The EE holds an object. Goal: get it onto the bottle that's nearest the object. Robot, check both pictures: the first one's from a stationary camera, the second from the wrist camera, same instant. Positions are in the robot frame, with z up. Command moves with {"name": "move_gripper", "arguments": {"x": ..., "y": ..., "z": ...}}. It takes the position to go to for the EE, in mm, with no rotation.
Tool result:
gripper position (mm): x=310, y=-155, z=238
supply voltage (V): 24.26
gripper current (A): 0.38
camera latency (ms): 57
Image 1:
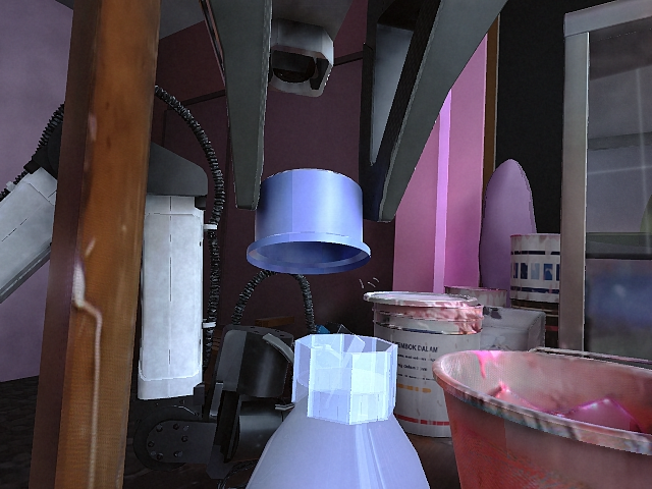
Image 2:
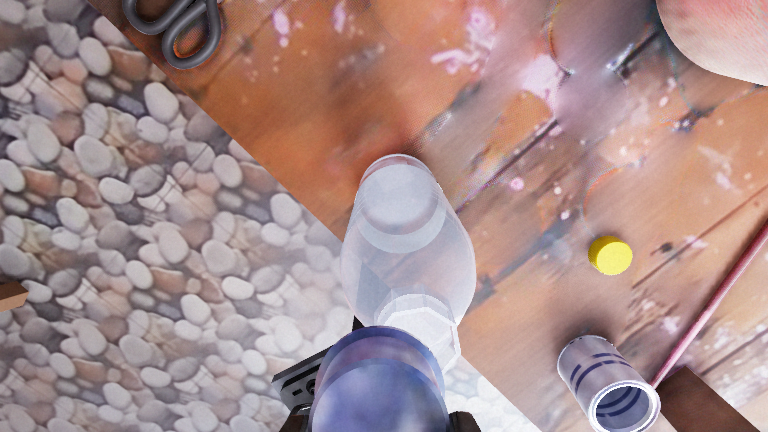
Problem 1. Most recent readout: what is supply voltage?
24.26 V
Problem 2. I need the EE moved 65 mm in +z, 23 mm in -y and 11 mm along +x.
{"name": "move_gripper", "arguments": {"x": 321, "y": -178, "z": 303}}
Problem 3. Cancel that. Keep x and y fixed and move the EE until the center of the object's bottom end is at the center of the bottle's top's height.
{"name": "move_gripper", "arguments": {"x": 310, "y": -155, "z": 216}}
